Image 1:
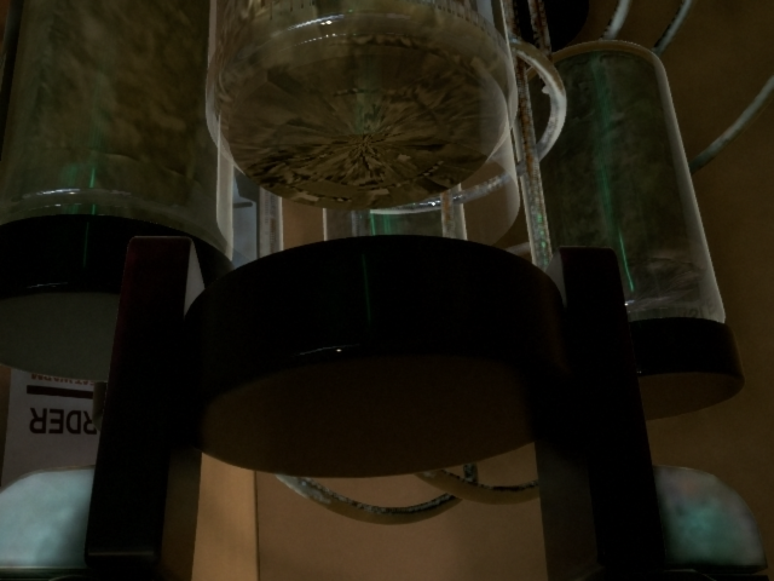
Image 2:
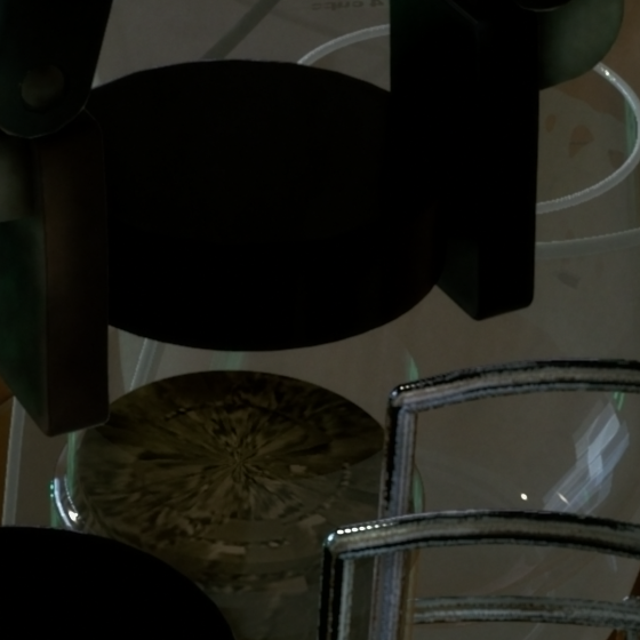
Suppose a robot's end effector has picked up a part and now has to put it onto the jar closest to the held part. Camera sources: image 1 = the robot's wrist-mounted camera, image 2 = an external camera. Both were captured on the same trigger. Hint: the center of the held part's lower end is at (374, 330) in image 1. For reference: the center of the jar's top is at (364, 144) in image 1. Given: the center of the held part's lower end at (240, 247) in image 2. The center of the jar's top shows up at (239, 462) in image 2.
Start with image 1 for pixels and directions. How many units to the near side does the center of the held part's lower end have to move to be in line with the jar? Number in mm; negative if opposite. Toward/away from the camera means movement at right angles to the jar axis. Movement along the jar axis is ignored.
-2.1

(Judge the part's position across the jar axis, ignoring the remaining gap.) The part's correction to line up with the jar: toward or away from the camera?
Away

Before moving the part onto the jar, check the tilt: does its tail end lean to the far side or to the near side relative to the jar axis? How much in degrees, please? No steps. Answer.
Near side, 4 deg

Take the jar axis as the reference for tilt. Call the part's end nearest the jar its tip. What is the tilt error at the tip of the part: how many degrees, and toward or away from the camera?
4° away from the camera

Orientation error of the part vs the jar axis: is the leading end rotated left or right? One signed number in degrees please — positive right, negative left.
-1

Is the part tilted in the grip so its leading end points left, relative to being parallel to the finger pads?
Yes
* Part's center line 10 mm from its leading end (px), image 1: (380, 408)
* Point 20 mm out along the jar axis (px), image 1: (372, 275)
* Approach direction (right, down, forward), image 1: [-0.06, -0.91, 0.40]
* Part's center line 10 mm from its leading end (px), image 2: (242, 167)
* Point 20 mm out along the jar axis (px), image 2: (247, 317)
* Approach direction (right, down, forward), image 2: [-0.03, 0.83, 0.55]
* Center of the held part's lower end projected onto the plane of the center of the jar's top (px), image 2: (228, 453)
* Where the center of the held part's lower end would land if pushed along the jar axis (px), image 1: (362, 135)
